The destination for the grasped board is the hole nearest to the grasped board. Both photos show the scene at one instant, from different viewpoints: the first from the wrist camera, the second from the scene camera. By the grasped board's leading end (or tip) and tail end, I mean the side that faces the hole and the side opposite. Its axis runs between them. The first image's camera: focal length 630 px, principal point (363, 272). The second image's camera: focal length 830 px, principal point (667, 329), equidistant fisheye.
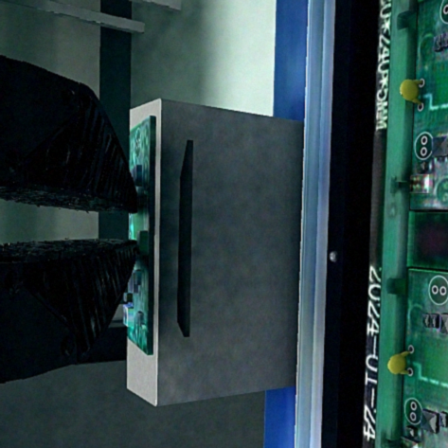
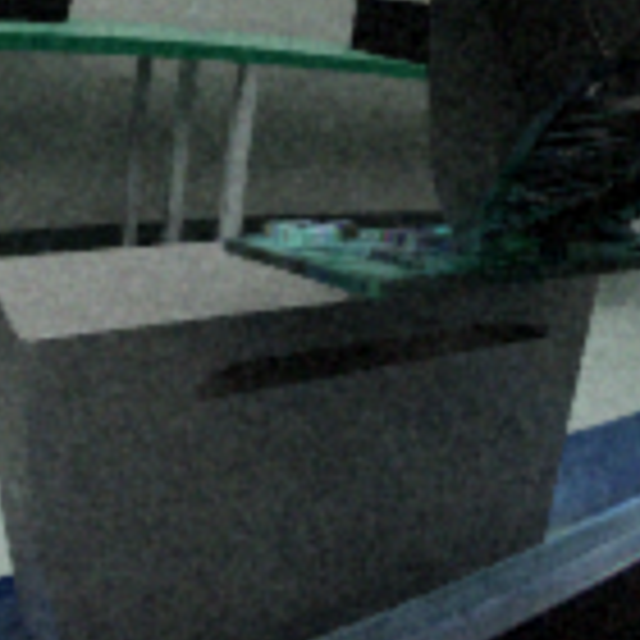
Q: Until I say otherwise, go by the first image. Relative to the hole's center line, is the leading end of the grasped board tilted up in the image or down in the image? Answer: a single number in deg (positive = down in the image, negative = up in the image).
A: -0.1

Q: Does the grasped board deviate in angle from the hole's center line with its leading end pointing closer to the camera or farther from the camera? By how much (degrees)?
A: farther, 8.9 deg

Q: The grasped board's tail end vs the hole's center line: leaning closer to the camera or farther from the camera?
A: closer

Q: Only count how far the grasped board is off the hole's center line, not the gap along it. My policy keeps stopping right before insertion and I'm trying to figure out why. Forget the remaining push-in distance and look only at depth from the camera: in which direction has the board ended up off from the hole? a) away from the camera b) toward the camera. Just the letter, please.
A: b

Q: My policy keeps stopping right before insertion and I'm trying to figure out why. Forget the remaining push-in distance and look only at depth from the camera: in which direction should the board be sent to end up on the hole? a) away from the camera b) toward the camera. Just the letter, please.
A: a

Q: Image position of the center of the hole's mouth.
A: (184, 239)

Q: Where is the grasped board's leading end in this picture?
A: (128, 235)

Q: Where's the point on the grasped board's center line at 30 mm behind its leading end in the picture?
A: (147, 236)

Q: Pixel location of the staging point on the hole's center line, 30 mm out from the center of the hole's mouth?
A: (224, 242)

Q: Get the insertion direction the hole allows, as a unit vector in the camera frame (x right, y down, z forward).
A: [-0.63, -0.07, 0.78]

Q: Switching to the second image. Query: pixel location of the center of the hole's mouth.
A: (400, 349)

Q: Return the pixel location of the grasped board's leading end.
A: (432, 226)

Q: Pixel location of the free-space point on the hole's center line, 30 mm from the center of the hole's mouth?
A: (540, 435)

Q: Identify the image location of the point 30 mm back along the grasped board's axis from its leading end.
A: (593, 257)

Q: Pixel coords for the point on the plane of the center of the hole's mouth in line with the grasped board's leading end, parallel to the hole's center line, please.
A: (424, 222)

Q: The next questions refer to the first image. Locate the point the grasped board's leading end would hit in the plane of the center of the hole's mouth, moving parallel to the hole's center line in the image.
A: (126, 235)
